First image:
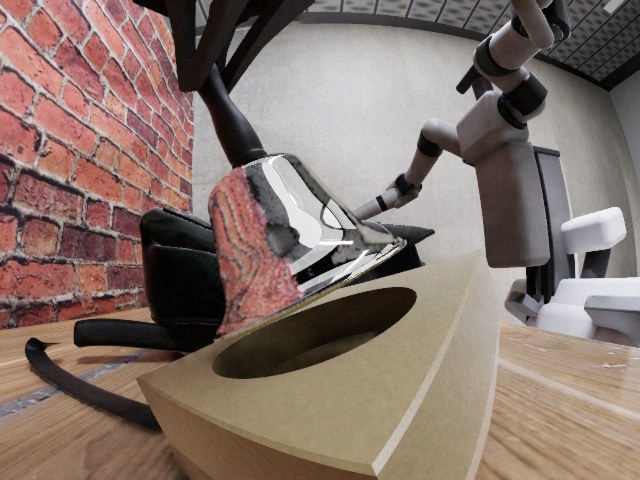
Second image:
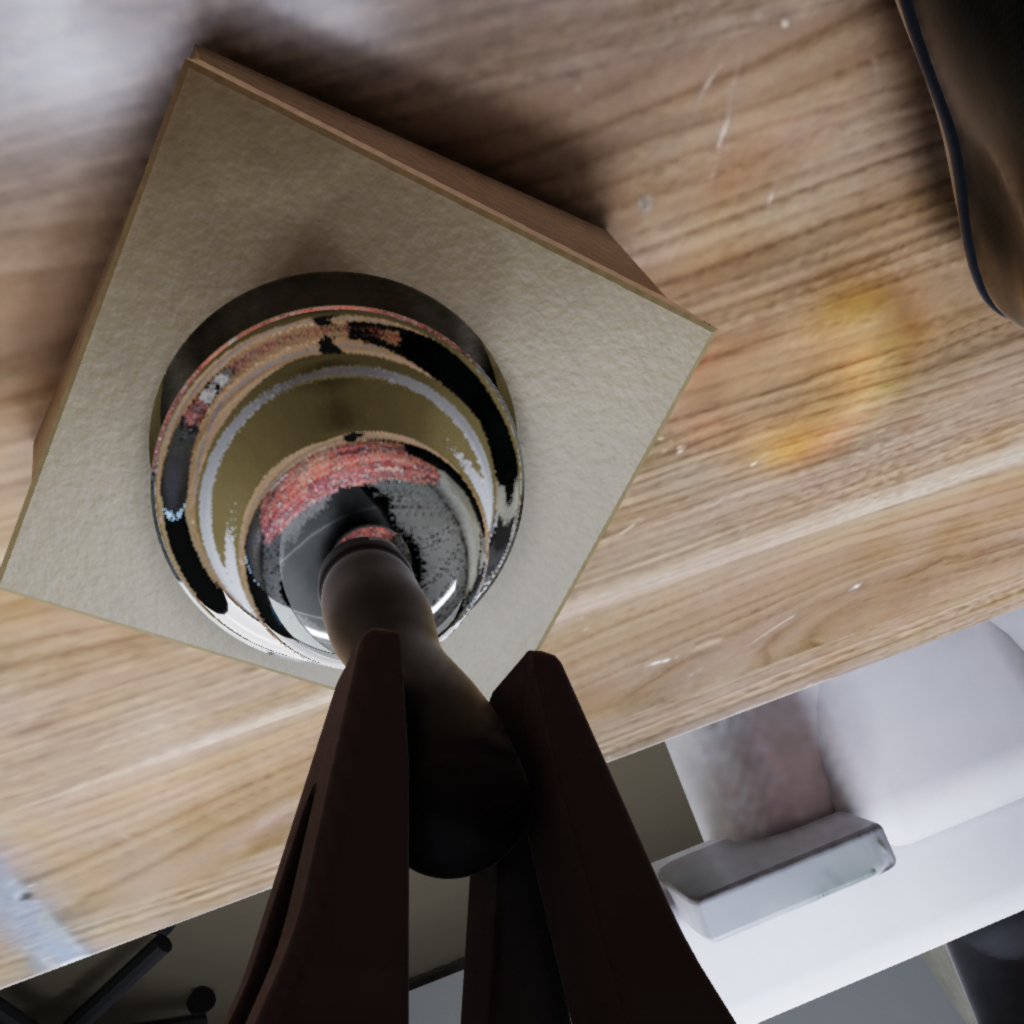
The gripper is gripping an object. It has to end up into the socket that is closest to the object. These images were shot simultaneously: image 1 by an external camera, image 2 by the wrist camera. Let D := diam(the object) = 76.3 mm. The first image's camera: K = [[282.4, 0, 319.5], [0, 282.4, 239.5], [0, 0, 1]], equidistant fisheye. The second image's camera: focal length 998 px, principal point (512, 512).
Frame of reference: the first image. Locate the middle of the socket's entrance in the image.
(312, 326)
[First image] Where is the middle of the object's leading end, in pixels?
(312, 295)
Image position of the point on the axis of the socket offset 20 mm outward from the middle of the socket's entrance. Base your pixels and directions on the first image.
(293, 275)
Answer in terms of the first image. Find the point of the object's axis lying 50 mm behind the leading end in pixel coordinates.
(252, 178)
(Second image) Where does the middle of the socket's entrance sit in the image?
(340, 454)
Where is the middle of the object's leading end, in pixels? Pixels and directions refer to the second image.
(345, 491)
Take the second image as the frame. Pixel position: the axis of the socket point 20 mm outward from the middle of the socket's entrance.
(345, 489)
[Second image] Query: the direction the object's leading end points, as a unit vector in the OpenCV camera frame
[-0.23, -0.26, 0.94]
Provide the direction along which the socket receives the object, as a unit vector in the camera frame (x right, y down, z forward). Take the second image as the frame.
[-0.20, -0.40, 0.90]
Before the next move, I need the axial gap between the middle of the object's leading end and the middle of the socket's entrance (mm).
10.8 mm
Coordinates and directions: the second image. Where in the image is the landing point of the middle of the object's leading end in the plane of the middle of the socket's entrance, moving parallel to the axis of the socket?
(342, 472)
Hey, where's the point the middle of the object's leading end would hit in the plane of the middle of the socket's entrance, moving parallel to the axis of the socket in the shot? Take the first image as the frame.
(322, 322)
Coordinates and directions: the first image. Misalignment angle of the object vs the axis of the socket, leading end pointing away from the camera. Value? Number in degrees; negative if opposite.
-4.5
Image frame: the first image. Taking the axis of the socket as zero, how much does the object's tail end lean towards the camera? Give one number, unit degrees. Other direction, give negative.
-4.5
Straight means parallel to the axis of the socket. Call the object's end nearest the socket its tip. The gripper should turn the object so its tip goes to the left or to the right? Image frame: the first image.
So the tip goes to the left.
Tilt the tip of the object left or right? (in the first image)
Left
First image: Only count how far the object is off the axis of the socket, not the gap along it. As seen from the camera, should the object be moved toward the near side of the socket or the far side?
far
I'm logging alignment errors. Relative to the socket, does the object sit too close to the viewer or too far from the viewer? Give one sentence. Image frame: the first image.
It sits too close to the viewer.
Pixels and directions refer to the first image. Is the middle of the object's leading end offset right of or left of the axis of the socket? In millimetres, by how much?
right, 4.0 mm
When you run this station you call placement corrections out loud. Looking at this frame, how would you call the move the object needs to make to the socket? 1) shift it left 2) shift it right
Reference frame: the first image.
1
